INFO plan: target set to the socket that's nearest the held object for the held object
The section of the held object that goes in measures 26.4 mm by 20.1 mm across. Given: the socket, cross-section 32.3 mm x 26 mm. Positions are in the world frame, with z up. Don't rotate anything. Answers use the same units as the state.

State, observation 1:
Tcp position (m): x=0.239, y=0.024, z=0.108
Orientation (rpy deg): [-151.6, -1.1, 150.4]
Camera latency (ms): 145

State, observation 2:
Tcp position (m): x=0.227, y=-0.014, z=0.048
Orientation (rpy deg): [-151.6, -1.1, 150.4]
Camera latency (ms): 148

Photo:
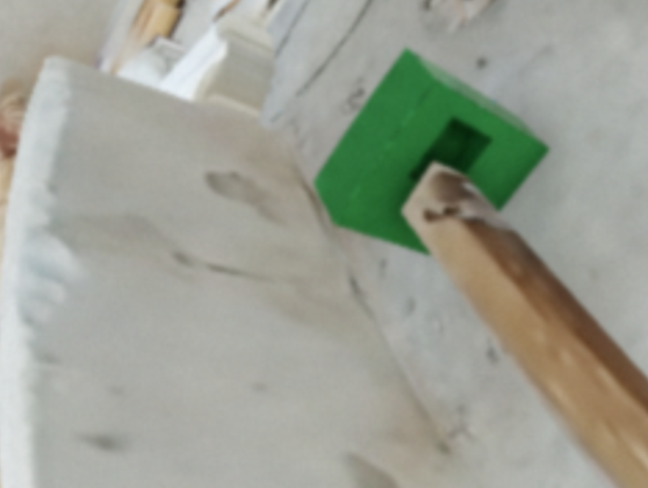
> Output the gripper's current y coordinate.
-0.014 m
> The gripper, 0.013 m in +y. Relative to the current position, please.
x=0.000, y=0.013, z=0.000
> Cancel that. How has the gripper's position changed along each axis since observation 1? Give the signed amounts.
x=-0.012, y=-0.038, z=-0.060
